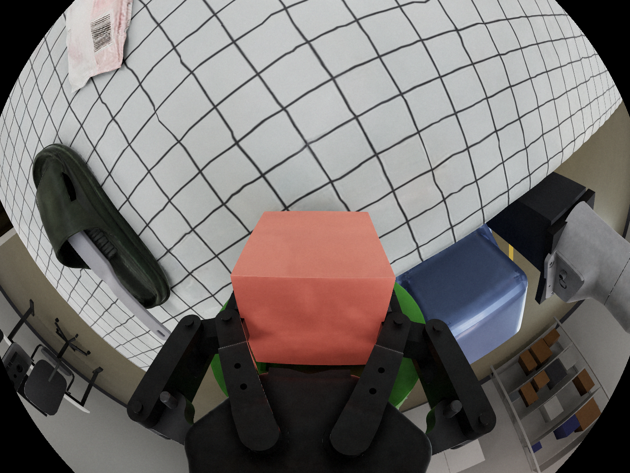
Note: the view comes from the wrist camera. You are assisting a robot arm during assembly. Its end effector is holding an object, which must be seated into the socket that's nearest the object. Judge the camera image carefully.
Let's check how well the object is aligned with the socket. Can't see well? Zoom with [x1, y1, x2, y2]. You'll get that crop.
[220, 200, 460, 440]
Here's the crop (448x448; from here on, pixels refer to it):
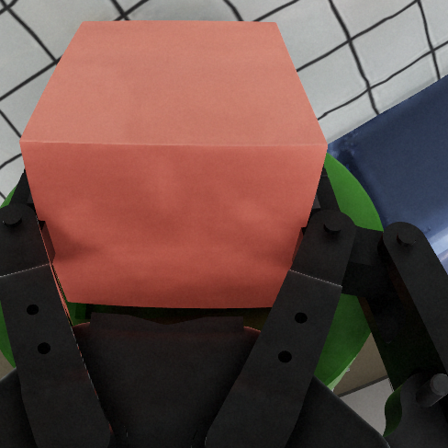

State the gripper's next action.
Swing the object's rear end 3° left, pivoting on its leading end. Roll it 4° counterclockwise, as seen from its rear end. Move the object 1 mm right. Then guide it straight in.

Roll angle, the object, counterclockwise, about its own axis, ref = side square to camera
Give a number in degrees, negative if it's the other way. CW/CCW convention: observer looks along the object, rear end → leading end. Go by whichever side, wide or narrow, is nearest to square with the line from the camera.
-3

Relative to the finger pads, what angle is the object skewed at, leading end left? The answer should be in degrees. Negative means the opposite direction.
0
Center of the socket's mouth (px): [179, 230]
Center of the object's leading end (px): [175, 229]
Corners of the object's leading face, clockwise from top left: [100, 165], [257, 167], [279, 307], [67, 302]
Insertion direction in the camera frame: [0.06, 0.87, 0.49]
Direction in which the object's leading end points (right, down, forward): [0.01, 0.88, 0.48]
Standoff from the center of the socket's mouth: 2 mm
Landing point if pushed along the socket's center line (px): [176, 232]
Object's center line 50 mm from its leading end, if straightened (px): [164, 122]
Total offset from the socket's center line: 2 mm
